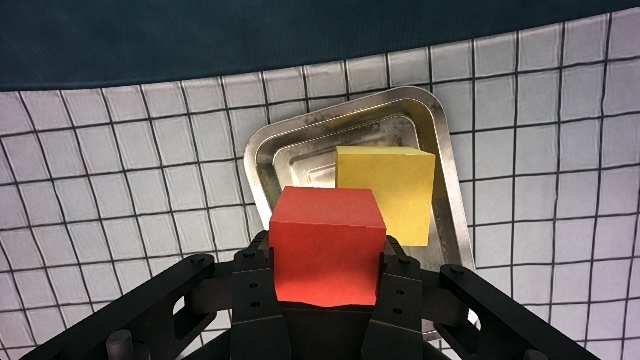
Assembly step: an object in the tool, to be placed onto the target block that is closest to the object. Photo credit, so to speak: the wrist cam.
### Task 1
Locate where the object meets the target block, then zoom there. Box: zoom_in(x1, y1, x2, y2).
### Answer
zoom_in(180, 20, 500, 340)
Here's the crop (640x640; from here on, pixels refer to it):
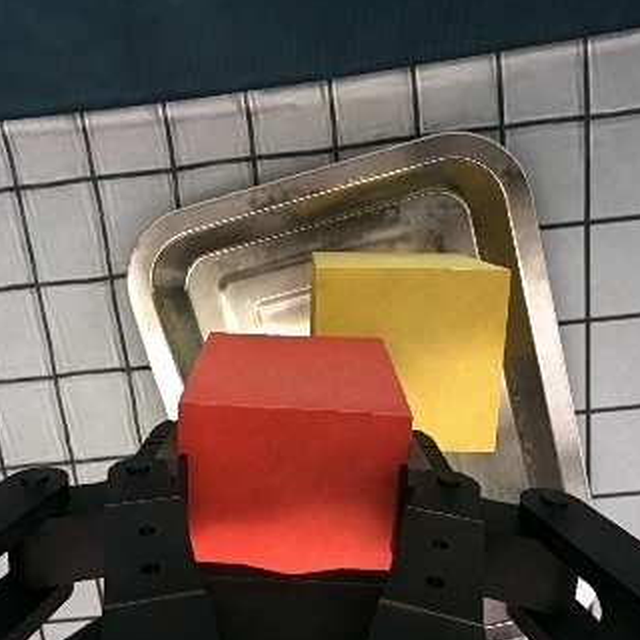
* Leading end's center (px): (293, 410)
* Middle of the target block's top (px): (408, 362)
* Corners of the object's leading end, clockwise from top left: (209, 330), (383, 337), (370, 483), (211, 476)
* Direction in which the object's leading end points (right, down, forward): [0.03, -0.31, 0.95]
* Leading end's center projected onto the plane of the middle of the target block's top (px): (294, 374)
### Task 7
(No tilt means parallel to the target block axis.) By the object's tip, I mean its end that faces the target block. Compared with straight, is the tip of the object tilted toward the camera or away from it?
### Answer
The tip is tilted 6° toward the camera.
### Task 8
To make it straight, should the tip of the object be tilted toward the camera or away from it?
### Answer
The tip should be tilted 6° away from the camera.
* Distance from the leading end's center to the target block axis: 41.6 mm
